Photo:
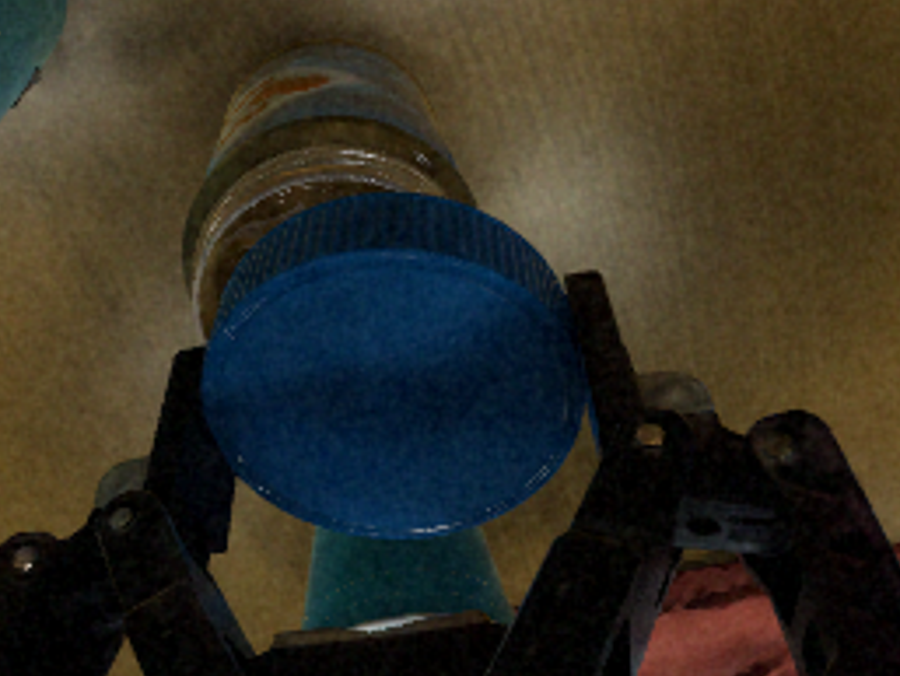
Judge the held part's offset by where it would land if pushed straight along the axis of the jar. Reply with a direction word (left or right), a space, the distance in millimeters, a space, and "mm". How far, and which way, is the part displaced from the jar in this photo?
right 11.3 mm
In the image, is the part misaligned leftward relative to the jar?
No
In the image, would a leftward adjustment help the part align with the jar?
Yes
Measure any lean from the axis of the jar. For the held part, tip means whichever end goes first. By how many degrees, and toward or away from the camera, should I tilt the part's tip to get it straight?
5 degrees, away from the camera.
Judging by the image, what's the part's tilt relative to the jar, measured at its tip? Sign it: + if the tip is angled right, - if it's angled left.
6°
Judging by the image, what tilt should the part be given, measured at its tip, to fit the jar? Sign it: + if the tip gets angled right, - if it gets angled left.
-6°
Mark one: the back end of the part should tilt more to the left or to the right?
right
